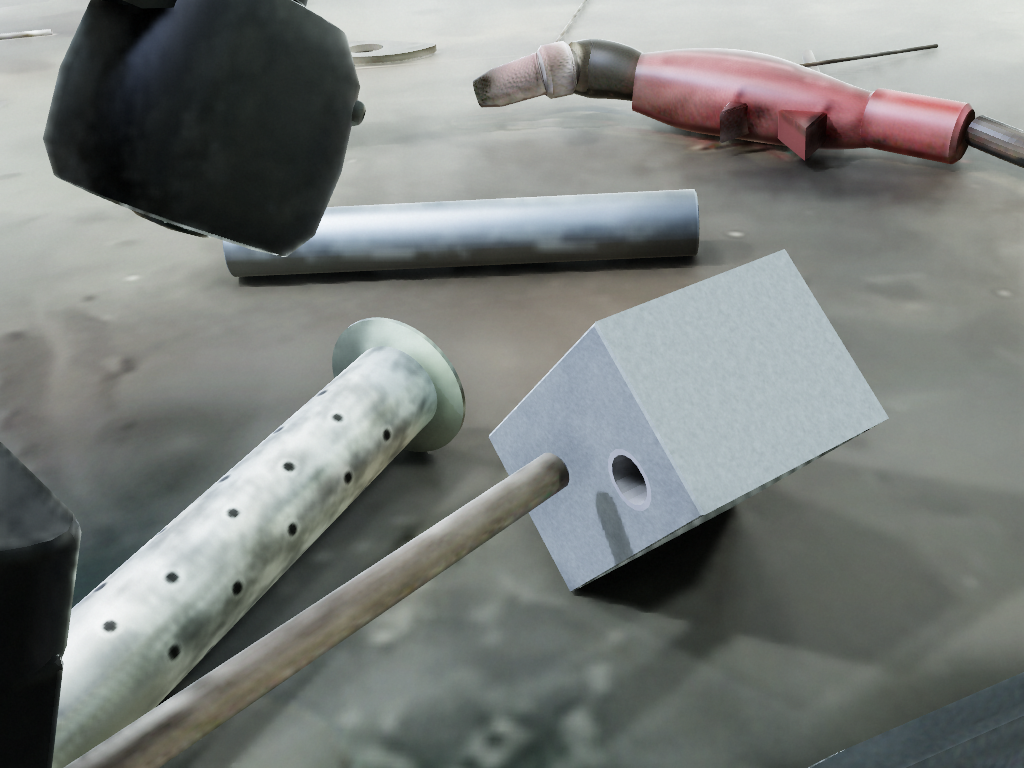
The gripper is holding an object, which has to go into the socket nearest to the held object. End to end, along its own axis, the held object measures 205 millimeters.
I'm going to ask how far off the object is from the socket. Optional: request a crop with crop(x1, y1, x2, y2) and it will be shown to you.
crop(440, 370, 680, 610)
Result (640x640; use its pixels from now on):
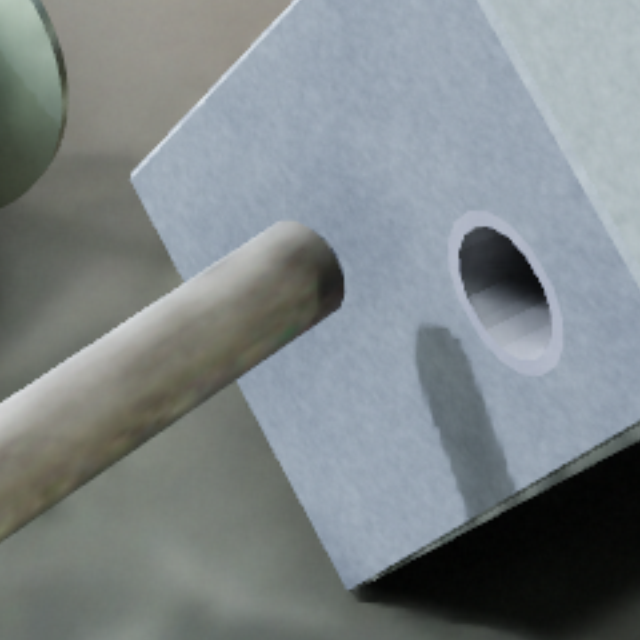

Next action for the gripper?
Swing the object's tail end 9° toward the top of the picture and 6° to the far side, pivoting on its leading end. Move the object 7 mm toward the bottom of the picture and 9 mm to the near side. Then guide it straight in.

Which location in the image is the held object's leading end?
[313, 262]

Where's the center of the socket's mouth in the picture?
[504, 293]

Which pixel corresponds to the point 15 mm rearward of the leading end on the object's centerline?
[158, 371]

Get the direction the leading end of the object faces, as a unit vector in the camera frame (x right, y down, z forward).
[0.69, -0.43, 0.58]

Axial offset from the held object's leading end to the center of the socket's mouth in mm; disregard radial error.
7 mm

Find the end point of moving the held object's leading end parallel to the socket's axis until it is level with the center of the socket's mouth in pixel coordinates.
[397, 223]
